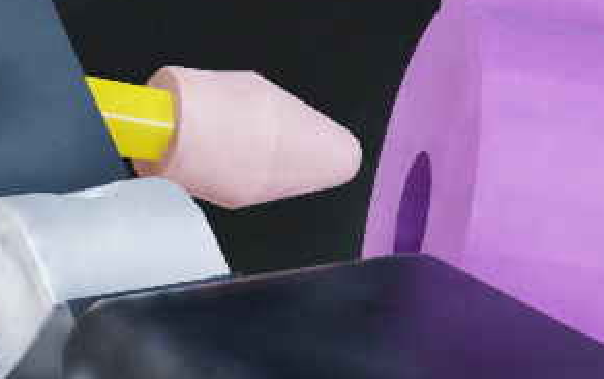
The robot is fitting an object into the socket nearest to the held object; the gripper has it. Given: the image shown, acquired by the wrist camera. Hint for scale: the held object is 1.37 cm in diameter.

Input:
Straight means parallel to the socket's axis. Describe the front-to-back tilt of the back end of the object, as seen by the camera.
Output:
Leaning toward the camera
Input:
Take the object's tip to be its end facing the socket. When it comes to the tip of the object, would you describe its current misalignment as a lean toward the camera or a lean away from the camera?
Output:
Away
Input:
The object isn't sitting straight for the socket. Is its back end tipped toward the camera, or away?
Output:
Toward
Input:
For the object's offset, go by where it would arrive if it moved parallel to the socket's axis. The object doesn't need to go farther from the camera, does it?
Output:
Yes, it does.
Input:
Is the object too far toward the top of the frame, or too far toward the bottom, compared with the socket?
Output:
Too far toward the top
